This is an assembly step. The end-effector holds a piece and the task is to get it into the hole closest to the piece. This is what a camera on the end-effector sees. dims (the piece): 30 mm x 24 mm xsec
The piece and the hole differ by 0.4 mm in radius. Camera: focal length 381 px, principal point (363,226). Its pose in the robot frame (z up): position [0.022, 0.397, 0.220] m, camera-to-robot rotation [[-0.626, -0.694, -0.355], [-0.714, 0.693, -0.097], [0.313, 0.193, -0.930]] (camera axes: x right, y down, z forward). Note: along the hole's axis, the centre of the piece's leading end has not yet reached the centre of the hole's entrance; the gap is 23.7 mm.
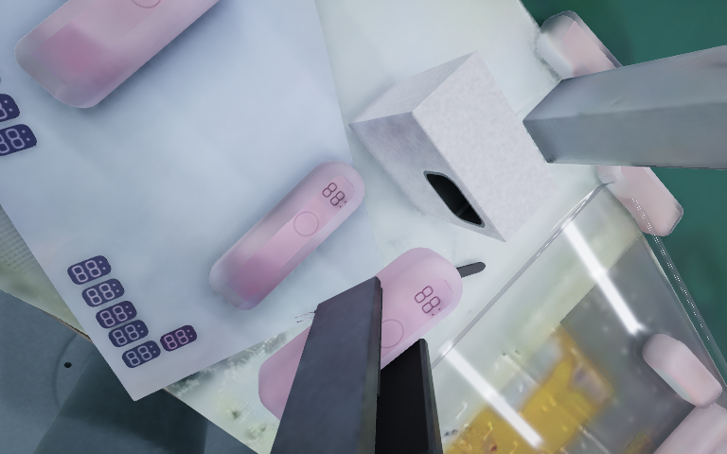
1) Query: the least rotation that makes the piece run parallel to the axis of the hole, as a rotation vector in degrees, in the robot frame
[4, 0, 6]
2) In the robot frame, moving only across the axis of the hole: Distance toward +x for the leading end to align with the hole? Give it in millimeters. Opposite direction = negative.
16
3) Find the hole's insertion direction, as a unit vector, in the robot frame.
[0.00, -1.00, 0.00]
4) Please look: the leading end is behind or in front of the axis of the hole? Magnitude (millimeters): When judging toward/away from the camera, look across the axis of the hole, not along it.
In front, 2 mm
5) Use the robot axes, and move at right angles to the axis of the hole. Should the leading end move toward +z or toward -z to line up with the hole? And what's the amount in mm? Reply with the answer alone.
-z, 12 mm
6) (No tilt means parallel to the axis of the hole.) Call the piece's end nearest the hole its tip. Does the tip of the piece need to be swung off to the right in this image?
No.
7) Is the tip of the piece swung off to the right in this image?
Yes.
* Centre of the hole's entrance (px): (453,199)
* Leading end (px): (449,264)
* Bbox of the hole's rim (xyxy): [426, 173, 481, 224]
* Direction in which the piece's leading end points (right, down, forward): [0.79, -0.61, 0.07]
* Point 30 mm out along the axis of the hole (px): (407,244)
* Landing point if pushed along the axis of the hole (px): (486,227)
